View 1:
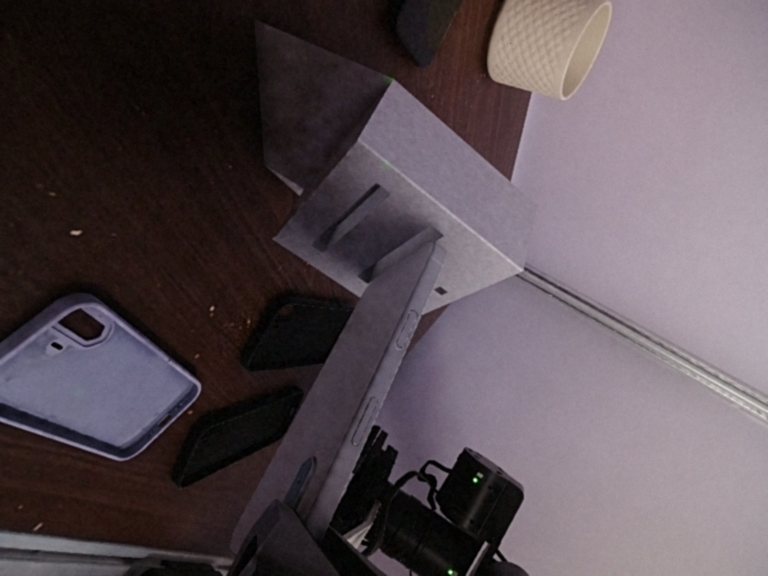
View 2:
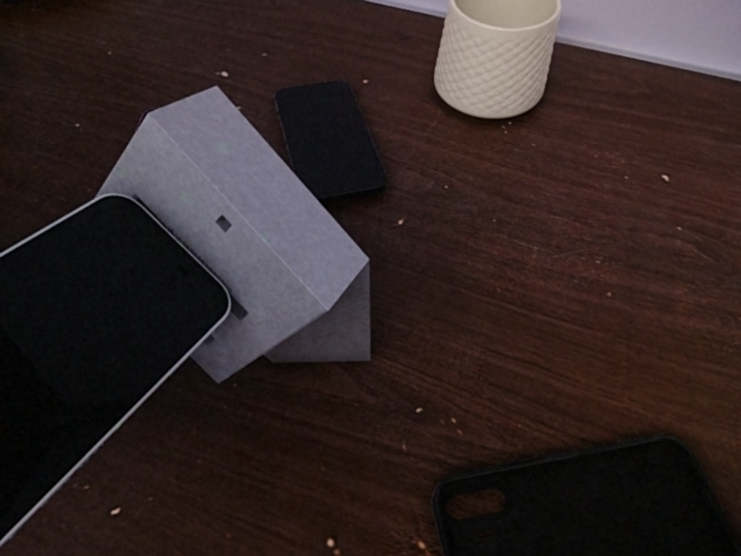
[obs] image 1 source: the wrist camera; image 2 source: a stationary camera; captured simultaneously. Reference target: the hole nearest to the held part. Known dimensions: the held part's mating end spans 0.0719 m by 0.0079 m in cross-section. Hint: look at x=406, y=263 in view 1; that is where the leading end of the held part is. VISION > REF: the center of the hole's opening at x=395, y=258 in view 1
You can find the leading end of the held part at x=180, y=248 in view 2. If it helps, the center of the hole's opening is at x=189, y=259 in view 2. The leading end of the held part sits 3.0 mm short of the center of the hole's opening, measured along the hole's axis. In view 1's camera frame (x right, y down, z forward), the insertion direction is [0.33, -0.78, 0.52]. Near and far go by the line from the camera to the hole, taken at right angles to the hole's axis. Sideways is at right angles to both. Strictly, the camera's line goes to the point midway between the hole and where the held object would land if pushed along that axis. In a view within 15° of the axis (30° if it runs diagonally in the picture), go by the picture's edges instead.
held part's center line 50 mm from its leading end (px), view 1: x=367, y=342
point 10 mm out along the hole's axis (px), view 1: x=389, y=272
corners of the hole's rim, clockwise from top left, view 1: x=356, y=276, x=431, y=225, x=444, y=235, x=367, y=283
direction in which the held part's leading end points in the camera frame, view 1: [0.39, -0.76, 0.52]
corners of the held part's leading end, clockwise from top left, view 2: x=133, y=195, x=231, y=290, x=224, y=298, x=128, y=204
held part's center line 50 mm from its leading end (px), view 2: x=91, y=316
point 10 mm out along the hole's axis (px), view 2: x=174, y=270
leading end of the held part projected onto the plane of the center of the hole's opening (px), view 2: x=184, y=244
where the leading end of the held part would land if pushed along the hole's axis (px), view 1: x=408, y=259
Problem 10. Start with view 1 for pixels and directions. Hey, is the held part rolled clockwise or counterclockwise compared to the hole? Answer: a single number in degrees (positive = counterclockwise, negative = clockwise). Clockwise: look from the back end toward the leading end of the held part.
2
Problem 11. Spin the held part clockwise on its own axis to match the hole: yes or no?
yes
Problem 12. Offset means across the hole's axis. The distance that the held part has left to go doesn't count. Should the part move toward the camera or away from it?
away
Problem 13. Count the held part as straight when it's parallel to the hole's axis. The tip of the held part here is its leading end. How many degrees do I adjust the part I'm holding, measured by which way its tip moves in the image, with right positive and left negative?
-4°
